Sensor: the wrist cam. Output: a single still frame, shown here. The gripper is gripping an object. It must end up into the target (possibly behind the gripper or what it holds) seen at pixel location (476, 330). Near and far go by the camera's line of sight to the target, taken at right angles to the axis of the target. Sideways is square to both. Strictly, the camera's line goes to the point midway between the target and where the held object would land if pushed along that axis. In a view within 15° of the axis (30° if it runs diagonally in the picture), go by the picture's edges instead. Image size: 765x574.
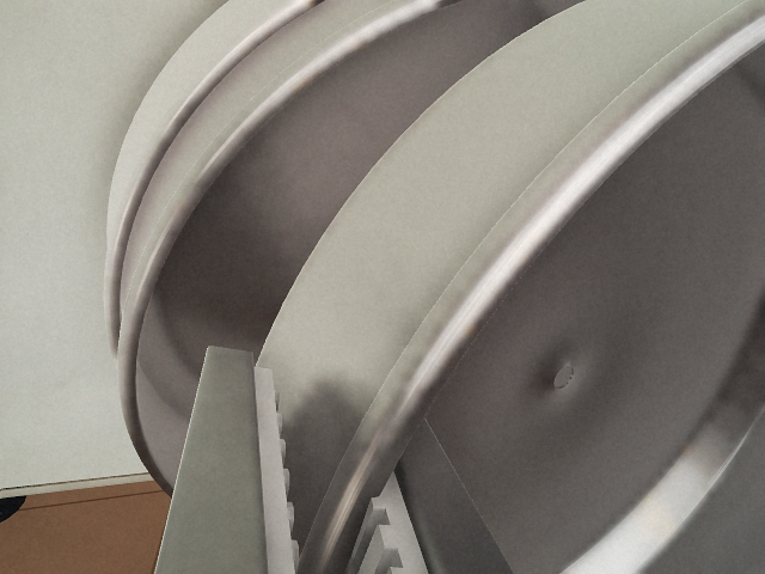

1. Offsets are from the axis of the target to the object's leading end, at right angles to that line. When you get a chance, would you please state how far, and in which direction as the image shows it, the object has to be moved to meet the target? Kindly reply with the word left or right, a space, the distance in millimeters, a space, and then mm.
left 7.1 mm
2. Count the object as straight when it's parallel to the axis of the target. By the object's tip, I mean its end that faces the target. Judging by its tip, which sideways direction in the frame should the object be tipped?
Right
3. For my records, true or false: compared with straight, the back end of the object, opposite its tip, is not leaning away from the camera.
True
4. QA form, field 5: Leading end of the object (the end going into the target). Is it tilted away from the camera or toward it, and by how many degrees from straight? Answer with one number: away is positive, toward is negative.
5°
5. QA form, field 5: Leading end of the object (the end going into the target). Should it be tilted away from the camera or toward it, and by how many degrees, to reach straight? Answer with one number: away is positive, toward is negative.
-5°
